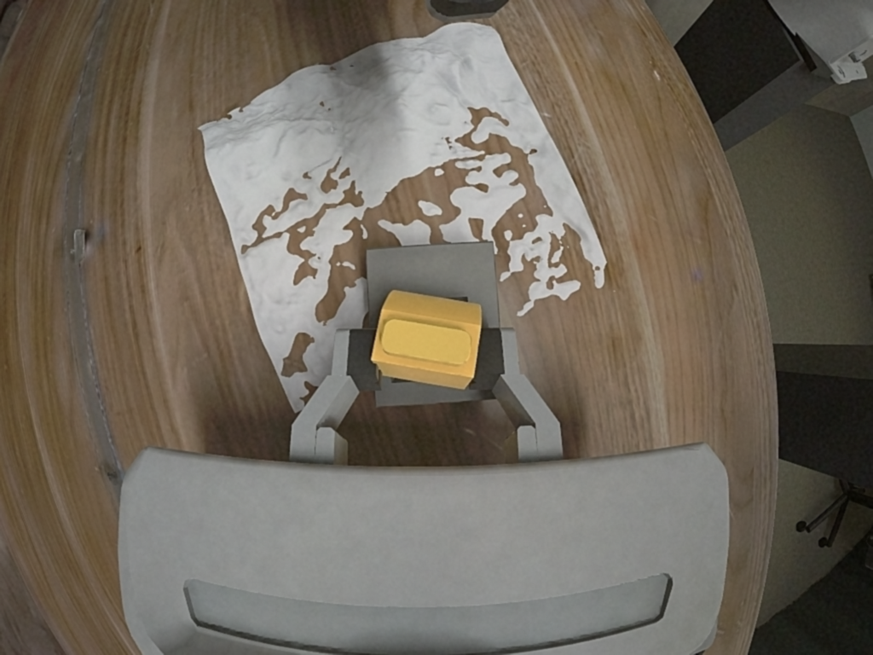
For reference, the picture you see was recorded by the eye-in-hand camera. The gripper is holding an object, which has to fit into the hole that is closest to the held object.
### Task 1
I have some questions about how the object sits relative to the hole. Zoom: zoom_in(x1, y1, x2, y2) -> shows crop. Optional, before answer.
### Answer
zoom_in(360, 250, 510, 400)
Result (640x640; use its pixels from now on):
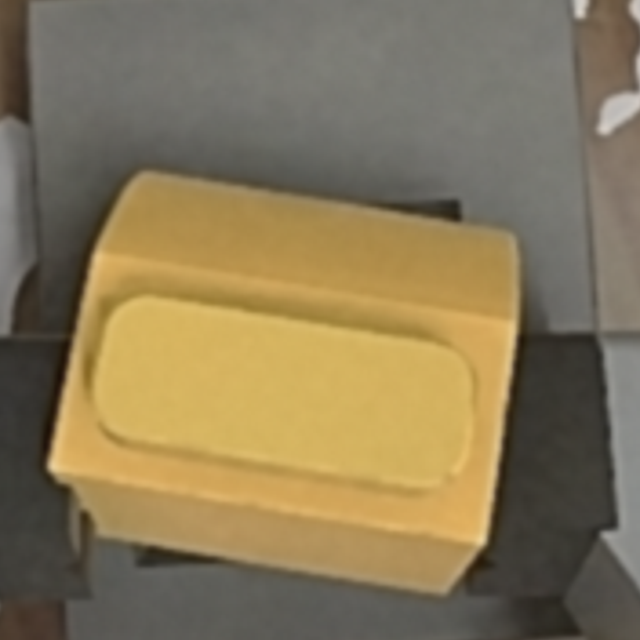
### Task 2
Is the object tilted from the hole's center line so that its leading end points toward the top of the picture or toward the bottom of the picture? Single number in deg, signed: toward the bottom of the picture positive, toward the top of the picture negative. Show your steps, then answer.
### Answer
Leading end at (297, 394)
30 mm back along its center line: (302, 292)
If it were straight, that would be at (300, 402)
The difference has a component of 109.5 px toward the top of the picture
At about 13.95 px/mm, that's 109.5 / 13.95 = 7.8 mm
Its rear end leans asin(7.8 / 30) = 15° that way, so its leading end points toward the bottom of the picture
So: 15
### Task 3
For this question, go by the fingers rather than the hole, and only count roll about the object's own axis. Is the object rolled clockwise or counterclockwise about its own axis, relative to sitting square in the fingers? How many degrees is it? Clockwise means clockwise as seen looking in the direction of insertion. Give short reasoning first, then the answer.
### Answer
Across its leading end, its midline runs from (124, 364) to (471, 423)
Square in the fingers, that would run from (120, 394) to (473, 393)
So it's rolled about 10° clockwise
So: 10 degrees clockwise
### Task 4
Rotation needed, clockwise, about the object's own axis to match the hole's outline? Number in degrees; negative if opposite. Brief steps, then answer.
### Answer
Across its leading end, its midline runs from (124, 364) to (471, 423)
Matched to the hole, that would run from (120, 405) to (472, 382)
So it's rolled about 14° clockwise
So: -14
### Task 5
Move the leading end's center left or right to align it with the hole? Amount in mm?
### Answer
0.0 mm
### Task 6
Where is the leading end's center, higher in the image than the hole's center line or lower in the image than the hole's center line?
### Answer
lower
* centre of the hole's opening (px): (297, 383)
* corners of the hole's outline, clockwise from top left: (111, 221), (460, 198), (482, 544), (134, 568)
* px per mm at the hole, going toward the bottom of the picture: 10.6
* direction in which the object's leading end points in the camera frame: [-0.03, 0.28, 0.96]
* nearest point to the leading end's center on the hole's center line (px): (297, 384)
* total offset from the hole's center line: 0.9 mm
